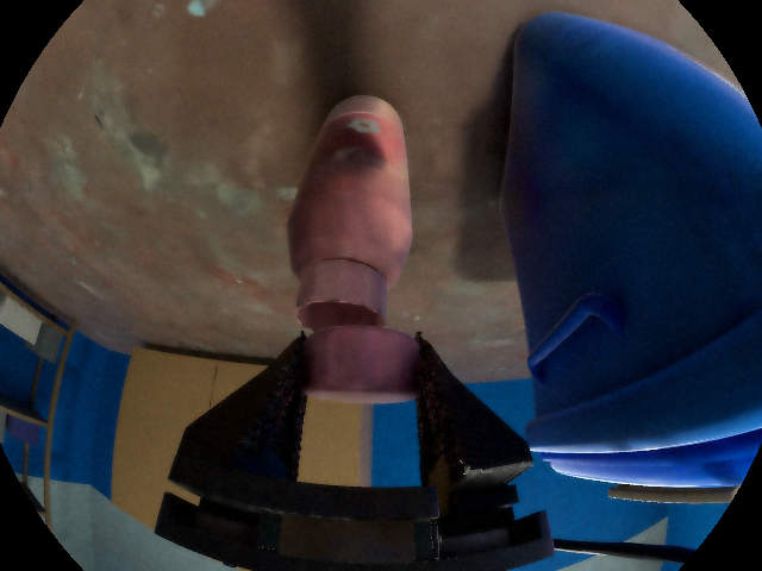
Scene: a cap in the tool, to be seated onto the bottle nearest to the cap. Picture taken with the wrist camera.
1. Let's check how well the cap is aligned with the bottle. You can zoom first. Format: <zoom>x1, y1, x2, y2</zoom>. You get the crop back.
<zoom>240, 220, 530, 510</zoom>
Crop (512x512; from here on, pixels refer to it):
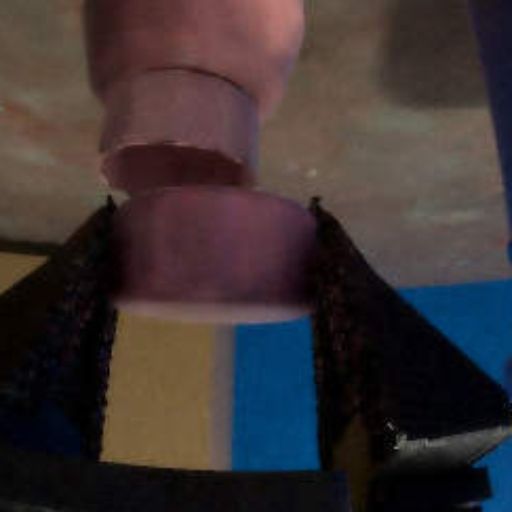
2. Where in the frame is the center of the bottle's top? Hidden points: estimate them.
(175, 178)
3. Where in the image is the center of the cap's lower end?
(215, 218)
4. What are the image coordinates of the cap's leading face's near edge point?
(223, 183)
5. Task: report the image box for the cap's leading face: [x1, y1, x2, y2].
[117, 182, 315, 243]
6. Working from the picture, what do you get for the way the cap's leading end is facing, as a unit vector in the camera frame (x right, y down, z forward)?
[0.01, -0.87, 0.49]
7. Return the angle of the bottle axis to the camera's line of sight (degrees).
66.8 deg
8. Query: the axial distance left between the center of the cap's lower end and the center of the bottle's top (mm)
14.0 mm
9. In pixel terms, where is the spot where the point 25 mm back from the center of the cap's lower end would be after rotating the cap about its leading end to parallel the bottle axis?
(211, 311)
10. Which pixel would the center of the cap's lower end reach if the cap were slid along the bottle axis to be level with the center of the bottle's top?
(218, 170)
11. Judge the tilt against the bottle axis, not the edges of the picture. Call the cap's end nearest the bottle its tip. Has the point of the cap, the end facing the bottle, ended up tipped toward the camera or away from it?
Toward the camera
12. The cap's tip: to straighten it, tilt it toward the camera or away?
Away, by 1.7°.
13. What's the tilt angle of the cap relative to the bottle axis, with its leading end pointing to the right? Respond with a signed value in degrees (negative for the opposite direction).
-0.8
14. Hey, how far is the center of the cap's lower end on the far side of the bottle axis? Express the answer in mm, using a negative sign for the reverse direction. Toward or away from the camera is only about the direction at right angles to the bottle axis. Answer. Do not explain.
-8.2
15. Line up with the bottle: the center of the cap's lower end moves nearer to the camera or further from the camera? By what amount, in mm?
Further, 8.2 mm
